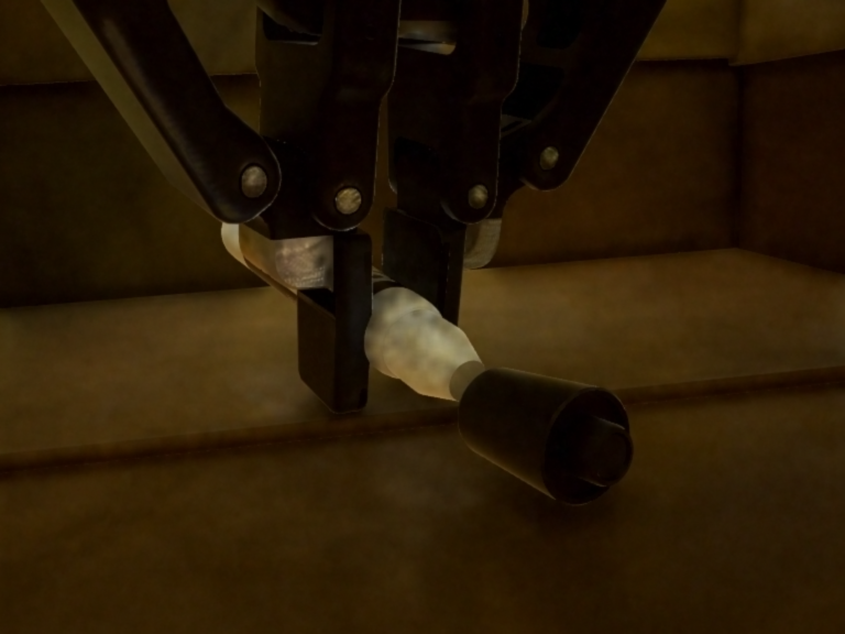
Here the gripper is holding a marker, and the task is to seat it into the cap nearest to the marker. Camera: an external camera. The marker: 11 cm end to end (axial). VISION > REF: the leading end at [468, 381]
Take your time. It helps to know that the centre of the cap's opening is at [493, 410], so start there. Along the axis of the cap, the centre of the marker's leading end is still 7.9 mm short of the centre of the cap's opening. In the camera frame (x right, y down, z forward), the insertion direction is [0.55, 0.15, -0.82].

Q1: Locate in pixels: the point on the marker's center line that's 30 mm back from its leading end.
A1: [387, 324]

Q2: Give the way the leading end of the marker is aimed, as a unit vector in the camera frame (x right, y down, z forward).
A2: [0.51, 0.33, -0.79]

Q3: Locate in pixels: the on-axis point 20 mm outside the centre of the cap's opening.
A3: [428, 385]

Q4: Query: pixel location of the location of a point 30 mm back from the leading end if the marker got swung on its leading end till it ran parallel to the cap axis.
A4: [382, 351]

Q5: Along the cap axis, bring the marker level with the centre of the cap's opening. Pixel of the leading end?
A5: [495, 390]

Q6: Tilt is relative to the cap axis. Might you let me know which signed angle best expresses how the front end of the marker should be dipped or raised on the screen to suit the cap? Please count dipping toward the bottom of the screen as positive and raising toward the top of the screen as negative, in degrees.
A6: -10.5°
